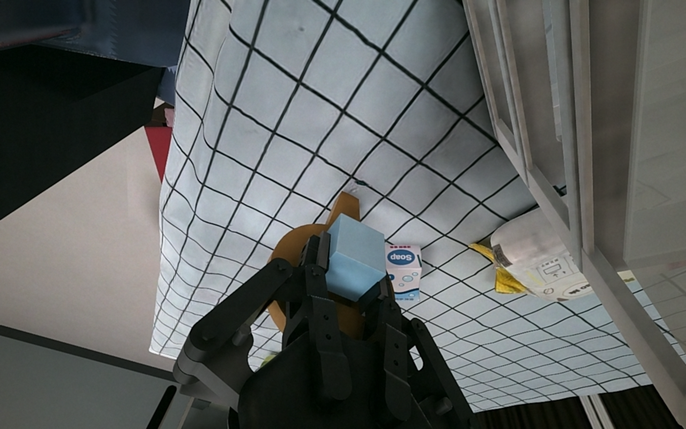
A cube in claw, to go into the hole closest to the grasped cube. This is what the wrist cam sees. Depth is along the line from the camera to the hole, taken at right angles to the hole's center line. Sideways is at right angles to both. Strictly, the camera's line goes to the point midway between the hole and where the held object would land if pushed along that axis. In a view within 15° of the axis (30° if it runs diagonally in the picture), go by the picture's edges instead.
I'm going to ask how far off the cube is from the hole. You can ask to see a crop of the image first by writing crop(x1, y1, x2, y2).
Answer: crop(270, 200, 410, 340)
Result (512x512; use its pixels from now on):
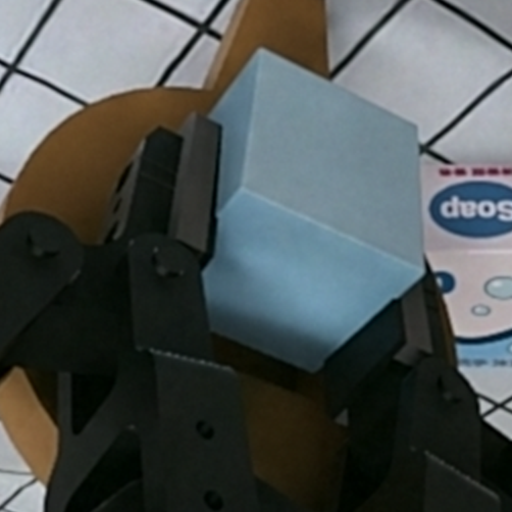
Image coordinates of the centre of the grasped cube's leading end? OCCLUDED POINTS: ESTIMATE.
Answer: x=241, y=262
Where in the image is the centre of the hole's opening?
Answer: x=249, y=286
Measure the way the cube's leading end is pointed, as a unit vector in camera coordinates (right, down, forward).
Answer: [-0.50, 0.65, 0.58]
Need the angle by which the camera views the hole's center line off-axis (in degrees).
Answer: 41
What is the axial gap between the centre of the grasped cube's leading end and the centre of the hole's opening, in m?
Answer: 0.003
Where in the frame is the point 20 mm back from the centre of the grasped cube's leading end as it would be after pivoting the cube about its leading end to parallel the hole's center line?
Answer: x=291, y=206
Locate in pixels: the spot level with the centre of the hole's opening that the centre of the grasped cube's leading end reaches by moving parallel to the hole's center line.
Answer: x=233, y=270
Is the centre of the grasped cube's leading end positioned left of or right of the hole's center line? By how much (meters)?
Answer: 0.004 m left
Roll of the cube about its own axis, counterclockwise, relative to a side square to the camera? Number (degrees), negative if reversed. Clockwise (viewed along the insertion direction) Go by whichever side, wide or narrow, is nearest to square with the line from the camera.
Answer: +27
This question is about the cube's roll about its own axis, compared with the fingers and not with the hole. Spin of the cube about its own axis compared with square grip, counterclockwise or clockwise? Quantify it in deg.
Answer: 1° counterclockwise
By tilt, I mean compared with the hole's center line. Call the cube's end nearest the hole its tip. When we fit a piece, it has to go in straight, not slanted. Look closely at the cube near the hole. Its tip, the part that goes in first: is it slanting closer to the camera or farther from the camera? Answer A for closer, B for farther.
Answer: A
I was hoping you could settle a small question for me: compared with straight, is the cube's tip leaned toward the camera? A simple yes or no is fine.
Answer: Yes
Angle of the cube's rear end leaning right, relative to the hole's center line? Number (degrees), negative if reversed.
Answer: 0
